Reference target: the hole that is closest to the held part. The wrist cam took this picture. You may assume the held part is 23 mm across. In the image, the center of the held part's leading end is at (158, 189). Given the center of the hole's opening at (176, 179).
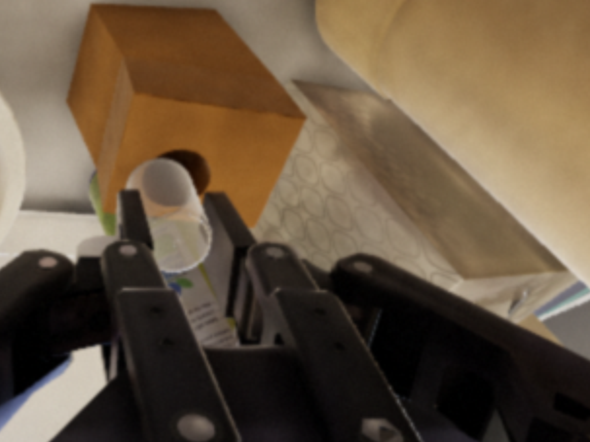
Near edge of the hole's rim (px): (167, 151)
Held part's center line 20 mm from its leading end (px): (167, 215)
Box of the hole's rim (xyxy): [141, 149, 210, 206]
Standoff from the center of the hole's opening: 5 mm
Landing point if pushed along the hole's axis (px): (156, 181)

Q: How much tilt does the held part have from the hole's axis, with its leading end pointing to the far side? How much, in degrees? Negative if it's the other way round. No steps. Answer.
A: +11

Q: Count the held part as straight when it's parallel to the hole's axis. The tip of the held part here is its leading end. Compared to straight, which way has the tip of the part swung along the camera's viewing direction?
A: Away from the camera
